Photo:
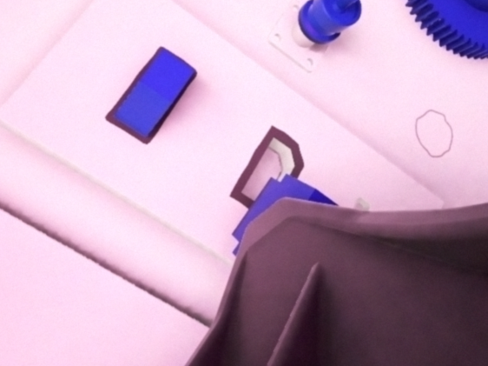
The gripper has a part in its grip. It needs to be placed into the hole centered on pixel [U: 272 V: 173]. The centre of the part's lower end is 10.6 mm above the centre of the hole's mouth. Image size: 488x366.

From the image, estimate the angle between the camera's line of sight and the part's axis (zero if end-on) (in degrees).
25.0°
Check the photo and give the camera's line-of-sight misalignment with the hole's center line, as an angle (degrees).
23.1°
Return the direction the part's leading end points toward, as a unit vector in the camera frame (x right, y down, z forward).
[-0.43, -0.10, 0.90]
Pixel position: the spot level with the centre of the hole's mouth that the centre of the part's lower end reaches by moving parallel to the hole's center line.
(248, 216)
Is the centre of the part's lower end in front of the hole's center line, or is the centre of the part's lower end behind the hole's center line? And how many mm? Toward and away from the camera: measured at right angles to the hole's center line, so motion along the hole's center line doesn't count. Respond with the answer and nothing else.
In front, 9.2 mm
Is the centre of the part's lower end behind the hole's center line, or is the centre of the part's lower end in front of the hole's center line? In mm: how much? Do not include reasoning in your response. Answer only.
In front, 9.2 mm
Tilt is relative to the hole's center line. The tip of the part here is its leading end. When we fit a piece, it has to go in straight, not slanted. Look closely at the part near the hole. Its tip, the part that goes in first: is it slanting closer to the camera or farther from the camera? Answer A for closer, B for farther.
B
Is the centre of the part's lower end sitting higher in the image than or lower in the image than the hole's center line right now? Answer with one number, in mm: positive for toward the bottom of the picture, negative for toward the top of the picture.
9.4
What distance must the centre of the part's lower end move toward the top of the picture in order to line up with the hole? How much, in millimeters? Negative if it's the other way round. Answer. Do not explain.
9.4
